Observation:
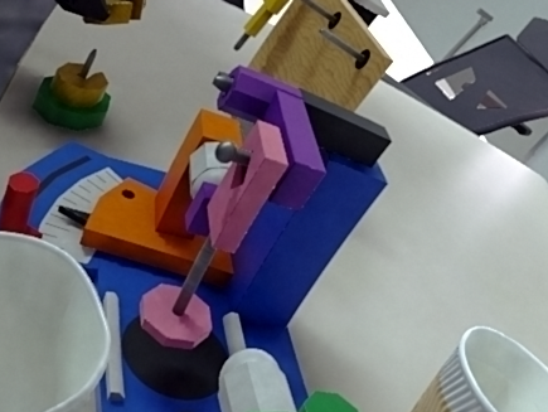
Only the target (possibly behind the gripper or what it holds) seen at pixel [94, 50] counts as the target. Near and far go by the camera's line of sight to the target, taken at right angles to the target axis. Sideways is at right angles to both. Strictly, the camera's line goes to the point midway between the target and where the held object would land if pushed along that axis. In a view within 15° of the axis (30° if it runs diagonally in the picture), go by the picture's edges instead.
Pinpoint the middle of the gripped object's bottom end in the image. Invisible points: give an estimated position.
[111, 19]
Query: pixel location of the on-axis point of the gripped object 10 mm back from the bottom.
[113, 3]
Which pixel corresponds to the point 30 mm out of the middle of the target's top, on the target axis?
[115, 8]
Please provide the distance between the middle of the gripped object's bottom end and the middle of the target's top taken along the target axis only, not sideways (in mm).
23.5 mm
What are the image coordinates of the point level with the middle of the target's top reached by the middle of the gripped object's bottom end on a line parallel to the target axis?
[94, 53]
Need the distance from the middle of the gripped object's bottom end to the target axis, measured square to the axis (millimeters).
4.0 mm
